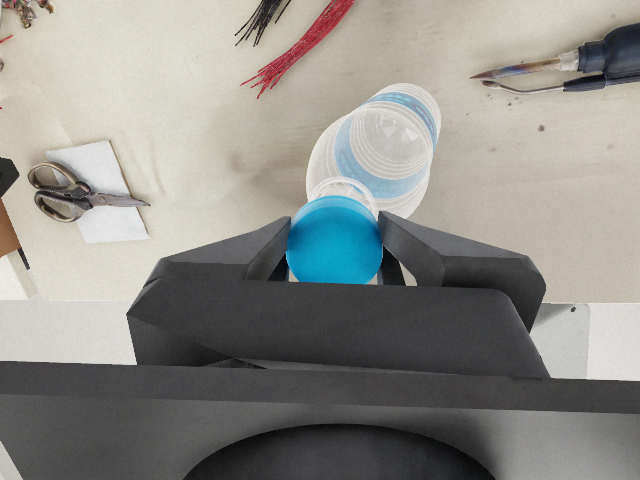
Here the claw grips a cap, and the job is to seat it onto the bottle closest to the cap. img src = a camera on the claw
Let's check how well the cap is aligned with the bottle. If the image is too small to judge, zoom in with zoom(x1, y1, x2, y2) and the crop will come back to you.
zoom(270, 130, 440, 300)
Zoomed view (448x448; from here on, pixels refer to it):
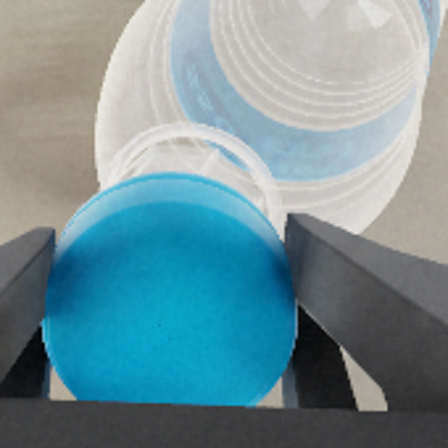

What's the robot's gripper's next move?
Swing the cap's tail end 15° to the left and 4° toward the bottom of the picture, pivoting on its leading end. Move the cap 5.9 mm to the left and 3.8 mm toward the bottom of the picture. Then guide it straight on.

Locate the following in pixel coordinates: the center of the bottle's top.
(168, 244)

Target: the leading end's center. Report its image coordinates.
(169, 286)

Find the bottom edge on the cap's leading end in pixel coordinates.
(167, 394)

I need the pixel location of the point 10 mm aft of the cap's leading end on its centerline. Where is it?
(169, 315)

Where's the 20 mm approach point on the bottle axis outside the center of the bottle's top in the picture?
(131, 299)

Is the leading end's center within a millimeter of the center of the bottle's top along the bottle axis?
no

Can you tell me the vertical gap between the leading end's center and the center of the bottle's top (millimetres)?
22.0

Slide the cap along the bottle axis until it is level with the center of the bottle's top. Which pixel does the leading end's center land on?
(206, 226)
